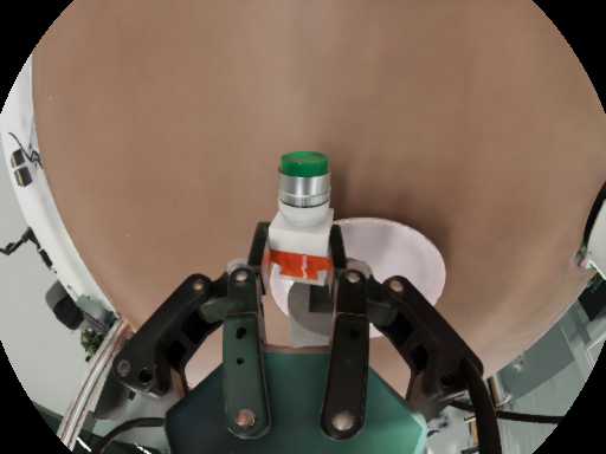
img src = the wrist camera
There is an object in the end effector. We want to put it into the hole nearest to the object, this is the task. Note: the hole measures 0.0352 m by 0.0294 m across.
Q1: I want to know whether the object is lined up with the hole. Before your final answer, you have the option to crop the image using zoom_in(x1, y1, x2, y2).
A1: zoom_in(180, 100, 430, 350)
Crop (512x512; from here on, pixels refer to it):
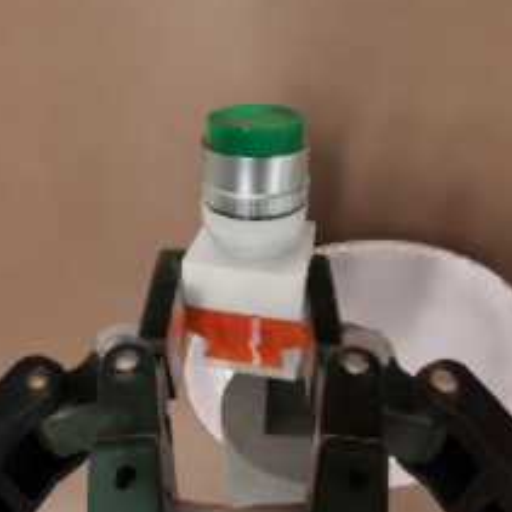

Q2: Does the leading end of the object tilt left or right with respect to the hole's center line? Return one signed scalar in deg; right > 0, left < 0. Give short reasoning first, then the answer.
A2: Leading end at (252, 363)
50 mm back along its center line: (254, 232)
If it were straight, that would be at (254, 231)
The difference has a component of 0.4 px left
At about 3.74 px/mm, that's 0.4 / 3.74 = 0.1 mm
Its back end leans asin(0.1 / 50) = 0° that way
Answer: 0

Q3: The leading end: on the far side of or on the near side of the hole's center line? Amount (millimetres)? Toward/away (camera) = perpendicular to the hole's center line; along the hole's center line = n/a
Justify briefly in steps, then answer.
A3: Leading end at (252, 363), hole at (310, 405)
Gap along the axis ≈ 30.0 mm
Pushed straight in, it lands at (251, 417)
Its miss has a component of 16.5 px to the near side
Scale that way ≈ 2.03 px/mm
Offset = 16.5 / 2.03 = 8.1 mm
Answer: near side, 8.1 mm

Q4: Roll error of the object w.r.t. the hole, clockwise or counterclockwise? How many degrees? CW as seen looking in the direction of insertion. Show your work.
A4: Across its leading end, its midline runs from (208, 356) to (297, 369)
Matched to the hole, that would run from (207, 360) to (297, 365)
So it's rolled about 8° clockwise
Answer: clockwise, 8°

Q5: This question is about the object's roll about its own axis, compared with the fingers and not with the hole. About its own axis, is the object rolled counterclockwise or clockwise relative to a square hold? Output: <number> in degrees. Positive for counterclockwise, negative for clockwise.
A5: -11

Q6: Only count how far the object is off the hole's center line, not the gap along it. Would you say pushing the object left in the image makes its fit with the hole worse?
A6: Yes

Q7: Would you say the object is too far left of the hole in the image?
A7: Yes

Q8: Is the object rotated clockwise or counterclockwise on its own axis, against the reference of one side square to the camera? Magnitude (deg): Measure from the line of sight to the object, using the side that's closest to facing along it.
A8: clockwise, 11°
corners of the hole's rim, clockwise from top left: (267, 376), (352, 379), (358, 436), (263, 434)
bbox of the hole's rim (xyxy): [263, 376, 358, 436]
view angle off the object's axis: 43°
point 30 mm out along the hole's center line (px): (319, 351)
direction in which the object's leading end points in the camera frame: [-0.01, 0.83, 0.56]
